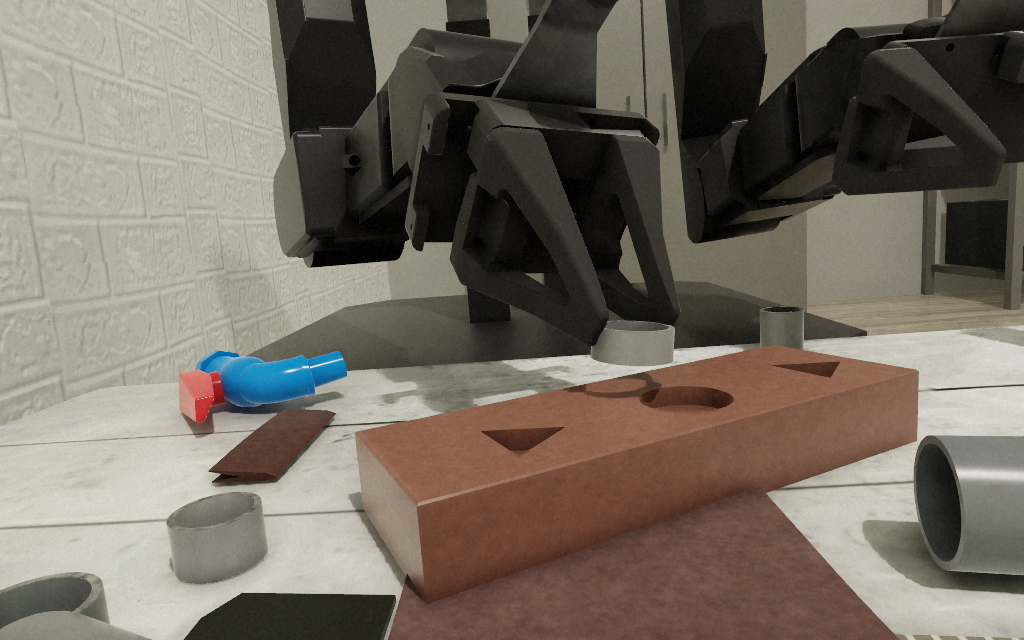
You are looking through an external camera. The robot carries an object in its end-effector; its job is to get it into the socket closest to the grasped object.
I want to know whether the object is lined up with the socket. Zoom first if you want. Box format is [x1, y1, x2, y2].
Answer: [480, 210, 810, 540]
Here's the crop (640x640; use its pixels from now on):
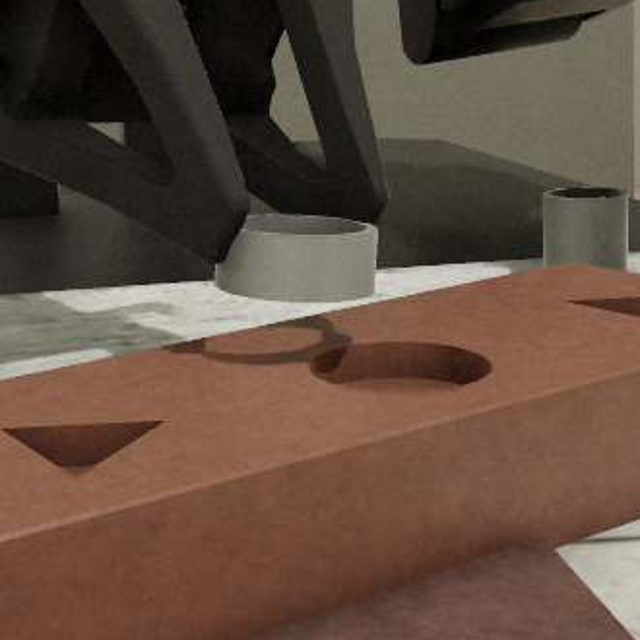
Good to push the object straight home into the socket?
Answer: No. Swing the object's back end 5 deg to the left and 2 deg toward the viewer, pivoting on its leading end. Move the object 16.8 mm to the right and 10.3 mm toward the viewer. Then slide it straight in.
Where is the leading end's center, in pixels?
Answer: (293, 287)
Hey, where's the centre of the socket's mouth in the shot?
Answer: (398, 365)
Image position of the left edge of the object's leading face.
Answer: (214, 283)
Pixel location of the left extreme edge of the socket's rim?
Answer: (308, 366)
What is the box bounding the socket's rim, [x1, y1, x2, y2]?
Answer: [308, 341, 492, 392]
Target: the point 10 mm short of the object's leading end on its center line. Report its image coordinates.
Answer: (295, 230)
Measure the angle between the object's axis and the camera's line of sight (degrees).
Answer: 79 deg
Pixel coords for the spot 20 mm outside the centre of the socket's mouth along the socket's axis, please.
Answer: (394, 245)
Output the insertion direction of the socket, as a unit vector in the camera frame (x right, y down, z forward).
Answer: [0.07, 0.99, 0.15]
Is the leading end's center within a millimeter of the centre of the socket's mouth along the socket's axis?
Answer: no
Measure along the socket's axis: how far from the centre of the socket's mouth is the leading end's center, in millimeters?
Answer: 11.2 mm
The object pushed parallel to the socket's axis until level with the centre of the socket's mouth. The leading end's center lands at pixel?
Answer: (296, 349)
